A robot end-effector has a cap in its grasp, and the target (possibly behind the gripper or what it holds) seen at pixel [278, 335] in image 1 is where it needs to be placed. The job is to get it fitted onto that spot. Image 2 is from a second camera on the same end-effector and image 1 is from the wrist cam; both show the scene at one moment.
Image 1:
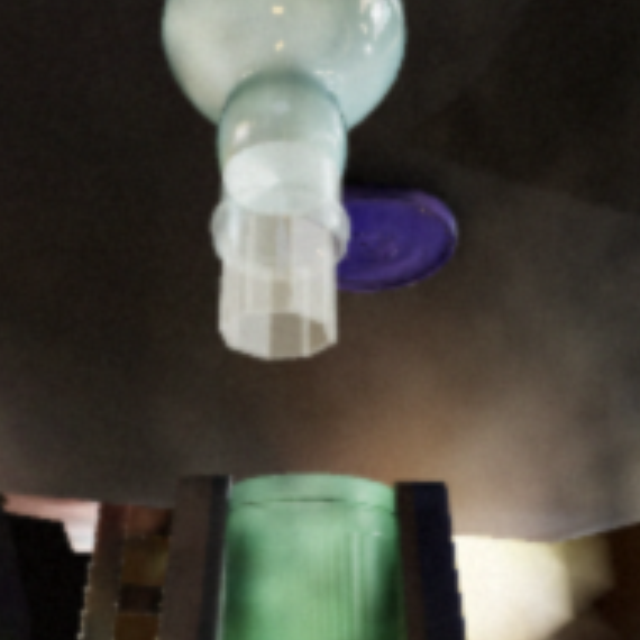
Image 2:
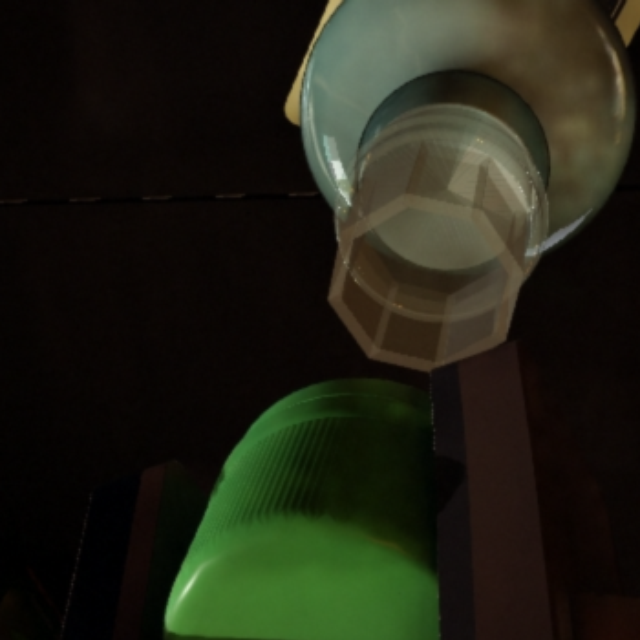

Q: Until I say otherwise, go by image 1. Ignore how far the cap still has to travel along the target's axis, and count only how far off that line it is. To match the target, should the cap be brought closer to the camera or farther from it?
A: Farther
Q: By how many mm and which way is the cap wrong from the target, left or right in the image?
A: 5 mm right
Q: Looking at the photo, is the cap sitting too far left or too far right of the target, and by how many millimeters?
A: Too far right, 5 mm
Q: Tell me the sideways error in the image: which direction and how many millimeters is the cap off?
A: Right, 5 mm
